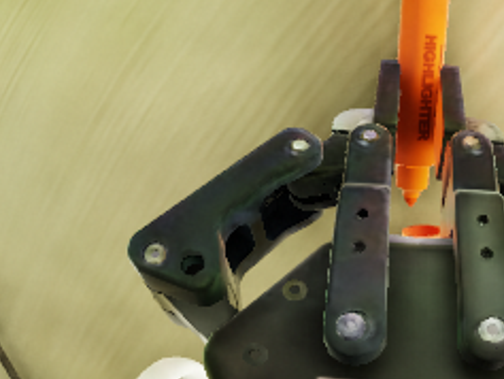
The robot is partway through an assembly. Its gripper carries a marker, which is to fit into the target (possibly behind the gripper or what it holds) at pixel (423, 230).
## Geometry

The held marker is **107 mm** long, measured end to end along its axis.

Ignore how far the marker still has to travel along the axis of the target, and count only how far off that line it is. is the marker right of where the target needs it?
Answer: no
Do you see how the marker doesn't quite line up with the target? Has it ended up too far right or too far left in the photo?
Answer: It's ended up too far left.
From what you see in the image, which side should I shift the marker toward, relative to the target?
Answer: The right
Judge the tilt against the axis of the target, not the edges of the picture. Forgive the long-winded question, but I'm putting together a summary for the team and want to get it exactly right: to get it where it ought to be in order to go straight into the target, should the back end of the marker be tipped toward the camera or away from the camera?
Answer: Away
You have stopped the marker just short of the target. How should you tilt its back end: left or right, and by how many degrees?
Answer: Left, 5°
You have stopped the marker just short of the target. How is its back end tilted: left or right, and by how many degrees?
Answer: Right, 5°
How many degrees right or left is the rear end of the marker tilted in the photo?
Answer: 5° right.
